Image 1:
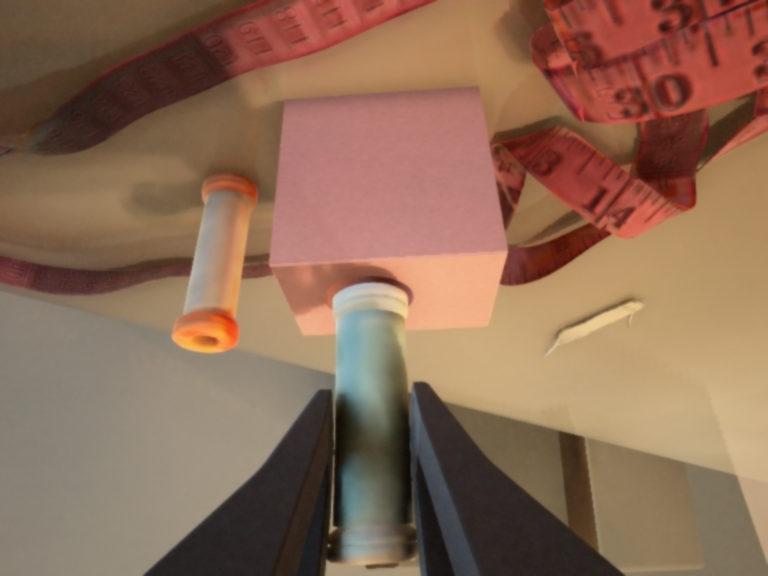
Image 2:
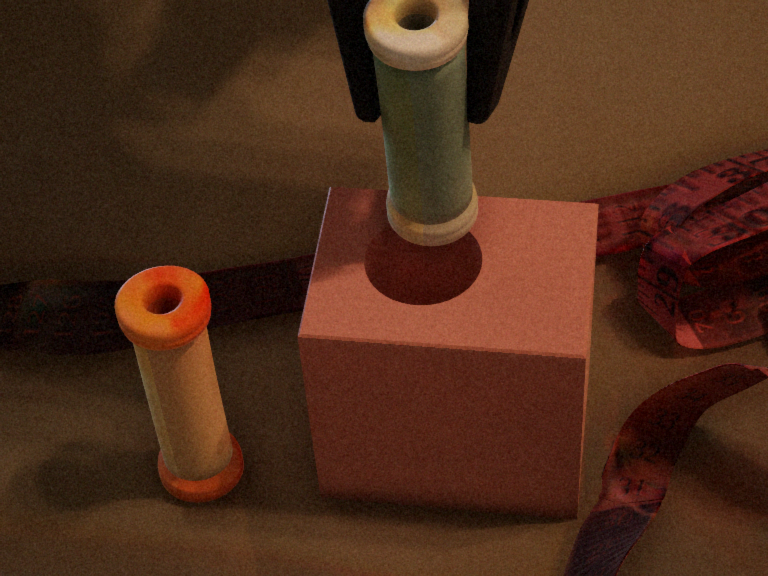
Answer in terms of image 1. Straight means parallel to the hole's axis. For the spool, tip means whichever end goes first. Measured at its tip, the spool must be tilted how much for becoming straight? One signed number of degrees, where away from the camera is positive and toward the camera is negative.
+5°

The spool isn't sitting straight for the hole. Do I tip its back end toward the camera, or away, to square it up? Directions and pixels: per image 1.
Toward

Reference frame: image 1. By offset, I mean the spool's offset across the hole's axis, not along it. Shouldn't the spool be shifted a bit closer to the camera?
No

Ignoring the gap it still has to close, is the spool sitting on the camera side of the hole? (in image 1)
Yes
